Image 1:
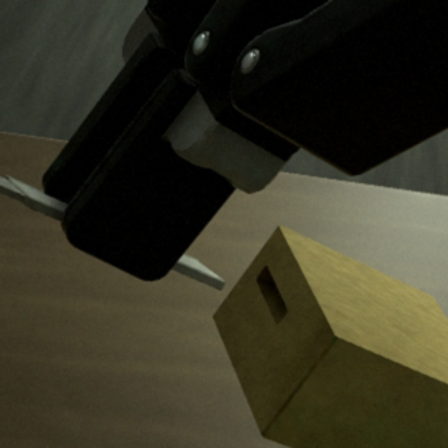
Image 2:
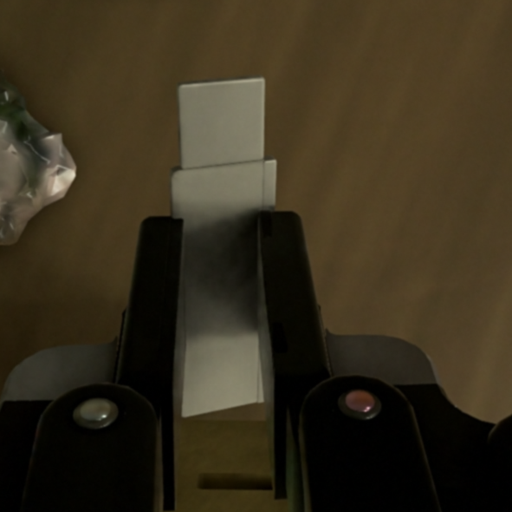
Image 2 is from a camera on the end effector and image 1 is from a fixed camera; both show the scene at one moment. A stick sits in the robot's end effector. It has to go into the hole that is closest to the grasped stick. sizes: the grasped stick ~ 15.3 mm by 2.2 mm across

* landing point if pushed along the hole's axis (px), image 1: (278,304)
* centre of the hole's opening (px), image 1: (271,294)
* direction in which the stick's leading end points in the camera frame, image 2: [-0.03, 0.86, 0.51]
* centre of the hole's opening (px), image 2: (245,481)
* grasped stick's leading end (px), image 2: (222,406)
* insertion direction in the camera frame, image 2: [-0.04, 0.87, 0.50]
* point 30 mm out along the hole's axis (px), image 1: (150,241)
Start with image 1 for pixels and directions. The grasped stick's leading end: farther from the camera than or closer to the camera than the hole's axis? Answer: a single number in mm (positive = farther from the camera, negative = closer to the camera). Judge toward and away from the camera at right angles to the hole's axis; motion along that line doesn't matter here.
-4.1
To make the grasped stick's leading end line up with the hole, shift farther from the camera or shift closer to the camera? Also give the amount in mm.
4.1 mm farther
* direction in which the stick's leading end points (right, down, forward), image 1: [0.72, 0.35, 0.60]
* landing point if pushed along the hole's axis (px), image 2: (221,483)
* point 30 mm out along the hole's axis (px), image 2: (251,341)
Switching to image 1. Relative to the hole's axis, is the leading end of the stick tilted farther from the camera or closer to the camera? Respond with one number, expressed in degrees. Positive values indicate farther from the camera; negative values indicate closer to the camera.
1.1
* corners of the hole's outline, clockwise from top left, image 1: (266,264), (288,310), (277,326), (255,279)
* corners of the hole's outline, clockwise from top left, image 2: (196,472), (294,473), (295,490), (196,490)
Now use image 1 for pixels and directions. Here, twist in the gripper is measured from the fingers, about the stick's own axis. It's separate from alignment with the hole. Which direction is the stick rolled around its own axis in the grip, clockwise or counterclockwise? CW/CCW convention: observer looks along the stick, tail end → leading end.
counterclockwise
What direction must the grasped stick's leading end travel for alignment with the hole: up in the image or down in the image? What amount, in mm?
1.4 mm up
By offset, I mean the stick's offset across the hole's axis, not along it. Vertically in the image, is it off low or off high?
Low
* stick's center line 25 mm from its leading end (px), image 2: (222,277)
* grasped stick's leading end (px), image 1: (210,275)
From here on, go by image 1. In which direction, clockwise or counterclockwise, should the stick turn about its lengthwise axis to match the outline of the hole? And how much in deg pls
17.2° clockwise
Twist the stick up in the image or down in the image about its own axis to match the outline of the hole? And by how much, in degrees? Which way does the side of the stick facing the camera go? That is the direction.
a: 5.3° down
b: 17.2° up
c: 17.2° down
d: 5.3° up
c
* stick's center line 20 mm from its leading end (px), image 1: (125,238)
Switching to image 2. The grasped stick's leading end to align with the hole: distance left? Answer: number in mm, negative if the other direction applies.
-4.3
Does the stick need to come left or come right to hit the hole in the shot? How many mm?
Right, 4.3 mm
